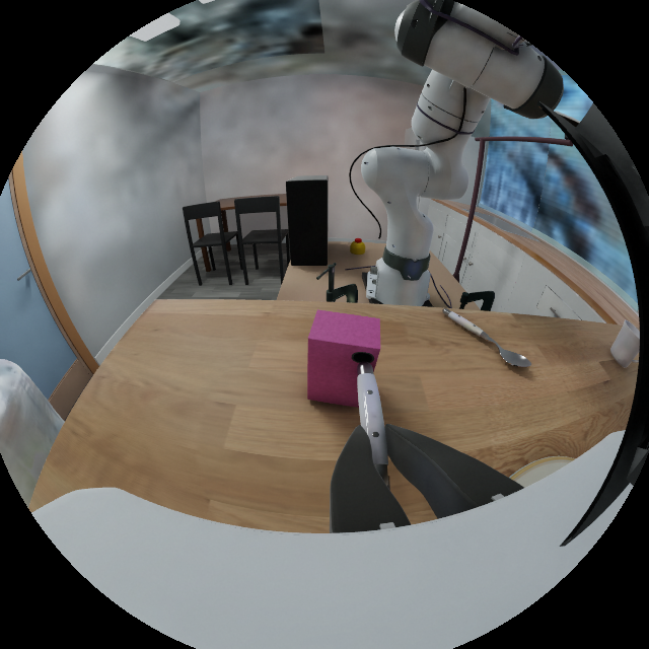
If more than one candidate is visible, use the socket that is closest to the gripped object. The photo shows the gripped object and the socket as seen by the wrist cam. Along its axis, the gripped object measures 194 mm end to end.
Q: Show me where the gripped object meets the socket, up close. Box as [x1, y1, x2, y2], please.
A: [310, 320, 420, 430]
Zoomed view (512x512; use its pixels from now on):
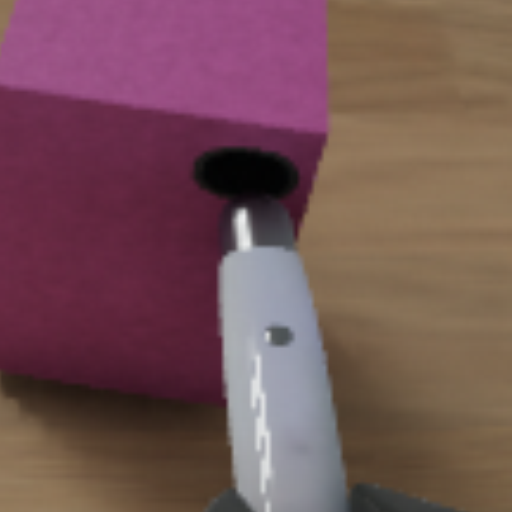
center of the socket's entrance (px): (245, 175)
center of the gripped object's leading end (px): (250, 197)
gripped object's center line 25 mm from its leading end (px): (267, 312)
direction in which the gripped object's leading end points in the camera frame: [0.01, -0.59, 0.81]
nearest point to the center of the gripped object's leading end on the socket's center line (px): (245, 177)
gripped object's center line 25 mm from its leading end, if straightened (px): (242, 314)
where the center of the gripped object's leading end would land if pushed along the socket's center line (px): (250, 194)

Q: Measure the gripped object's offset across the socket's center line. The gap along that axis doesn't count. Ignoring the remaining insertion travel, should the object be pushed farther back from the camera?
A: No.

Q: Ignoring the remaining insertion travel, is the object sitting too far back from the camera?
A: Yes.

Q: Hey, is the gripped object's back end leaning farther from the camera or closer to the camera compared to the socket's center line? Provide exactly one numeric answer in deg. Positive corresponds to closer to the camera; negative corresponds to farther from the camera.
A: 1

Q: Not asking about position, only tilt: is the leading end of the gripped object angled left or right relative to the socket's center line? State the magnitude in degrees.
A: 9° left

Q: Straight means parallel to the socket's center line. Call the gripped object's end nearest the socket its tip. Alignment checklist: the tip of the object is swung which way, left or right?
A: left
